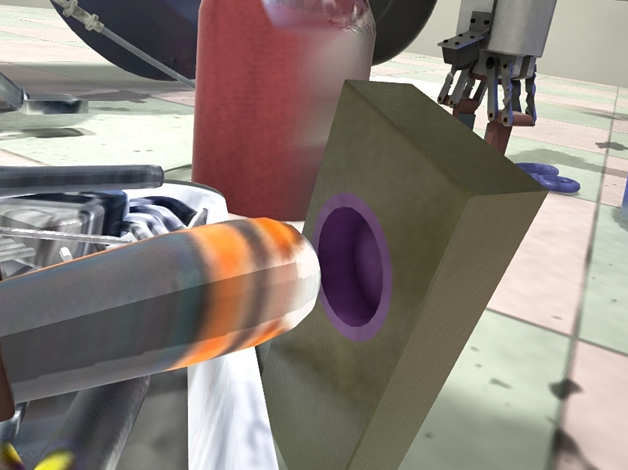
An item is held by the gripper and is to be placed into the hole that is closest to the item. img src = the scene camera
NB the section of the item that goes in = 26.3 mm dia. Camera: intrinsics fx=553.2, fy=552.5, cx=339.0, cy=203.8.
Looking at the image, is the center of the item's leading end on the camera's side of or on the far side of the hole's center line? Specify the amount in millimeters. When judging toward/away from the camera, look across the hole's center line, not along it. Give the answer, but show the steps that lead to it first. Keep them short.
Leading end at (310, 264), hole at (347, 266)
Gap along the axis ≈ 8.3 mm
Pushed straight in, it lands at (340, 260)
Its miss has a component of 5.8 px away from the camera
Scale that way ≈ 2.15 px/mm
Offset = 5.8 / 2.15 = 2.7 mm
Final answer: 2.7 mm to the far side
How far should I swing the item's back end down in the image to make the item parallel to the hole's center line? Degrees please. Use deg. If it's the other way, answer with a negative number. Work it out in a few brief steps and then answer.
Leading end at (310, 264)
50 mm back along its center line: (78, 323)
If it were straight, that would be at (75, 296)
The difference has a component of 27.8 px down in the image
At about 5.32 px/mm, that's 27.8 / 5.32 = 5.2 mm
Its back end leans asin(5.2 / 50) = 6° that way, so its leading end points up in the image
Final answer: -6
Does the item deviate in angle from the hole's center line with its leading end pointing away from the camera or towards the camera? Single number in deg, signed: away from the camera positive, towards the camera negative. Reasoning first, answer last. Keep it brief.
If it were straight, the item would be seen about 62° from end-on
It's seen about 66° from end-on
Its back end leans 66 - 62 = 4° away from the camera, so its leading end points towards the camera
Final answer: -4
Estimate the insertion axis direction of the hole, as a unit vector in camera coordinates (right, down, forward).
[0.85, -0.06, 0.52]
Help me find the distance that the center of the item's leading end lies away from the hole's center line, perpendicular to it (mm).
3.1
